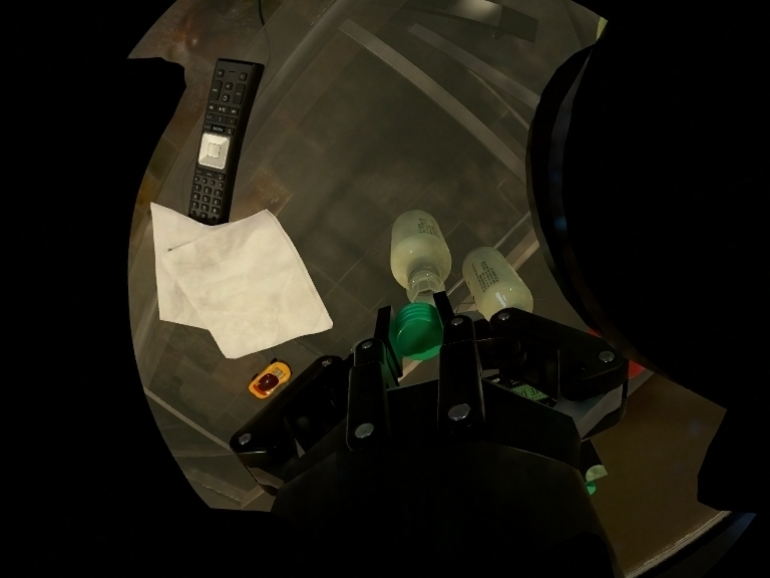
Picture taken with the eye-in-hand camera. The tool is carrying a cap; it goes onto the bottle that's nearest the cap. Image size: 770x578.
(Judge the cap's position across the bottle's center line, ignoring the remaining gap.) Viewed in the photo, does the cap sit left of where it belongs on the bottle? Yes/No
Yes
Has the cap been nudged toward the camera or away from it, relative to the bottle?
Toward it
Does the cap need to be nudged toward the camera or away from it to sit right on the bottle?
Away from it
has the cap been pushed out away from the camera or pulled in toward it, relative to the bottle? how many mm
pulled in toward the camera, 4 mm
